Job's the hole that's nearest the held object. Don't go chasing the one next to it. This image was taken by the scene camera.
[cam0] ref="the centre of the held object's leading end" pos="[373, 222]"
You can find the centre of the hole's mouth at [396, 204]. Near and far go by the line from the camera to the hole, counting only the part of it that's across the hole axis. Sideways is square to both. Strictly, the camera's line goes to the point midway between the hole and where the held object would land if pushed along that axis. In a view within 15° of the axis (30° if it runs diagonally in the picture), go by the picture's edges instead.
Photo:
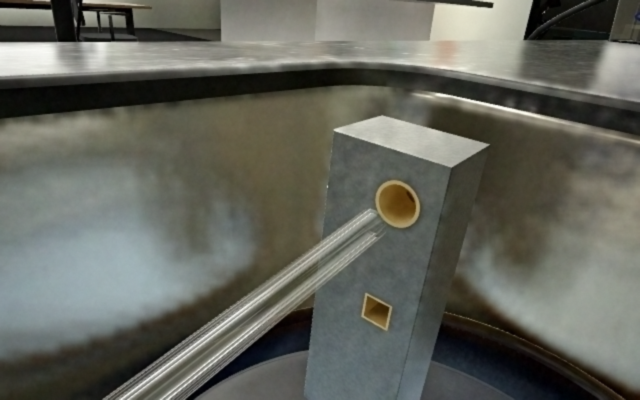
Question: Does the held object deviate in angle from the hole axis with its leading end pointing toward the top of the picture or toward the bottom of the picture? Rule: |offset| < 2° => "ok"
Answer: Up
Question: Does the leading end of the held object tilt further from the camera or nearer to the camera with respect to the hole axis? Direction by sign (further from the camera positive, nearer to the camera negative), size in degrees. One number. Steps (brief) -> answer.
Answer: If it were straight, the held object would be seen about 38° from end-on
It's seen about 46° from end-on
Its rear end leans 46 - 38 = 8° further from the camera, so its leading end points nearer to the camera
Answer: -8
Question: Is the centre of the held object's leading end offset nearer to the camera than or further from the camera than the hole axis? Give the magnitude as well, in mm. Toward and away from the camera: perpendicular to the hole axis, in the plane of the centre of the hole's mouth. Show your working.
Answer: Leading end at [373, 222], hole at [396, 204]
Gap along the axis ≈ 17.7 mm
Pushed straight in, it lands at [406, 202]
Its miss has a component of 9.4 px nearer to the camera
Scale that way ≈ 2.98 px/mm
Offset = 9.4 / 2.98 = 3.2 mm
Answer: Nearer, 3.2 mm
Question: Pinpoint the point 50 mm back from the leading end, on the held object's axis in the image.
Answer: [213, 346]
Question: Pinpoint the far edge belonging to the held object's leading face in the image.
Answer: [364, 228]
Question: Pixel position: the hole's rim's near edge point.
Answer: [412, 194]
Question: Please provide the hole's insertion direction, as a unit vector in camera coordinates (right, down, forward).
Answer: [0.61, -0.29, 0.74]
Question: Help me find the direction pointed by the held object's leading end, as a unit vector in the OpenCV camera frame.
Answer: [0.65, -0.40, 0.65]
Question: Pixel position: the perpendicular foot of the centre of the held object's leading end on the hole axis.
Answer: [363, 224]
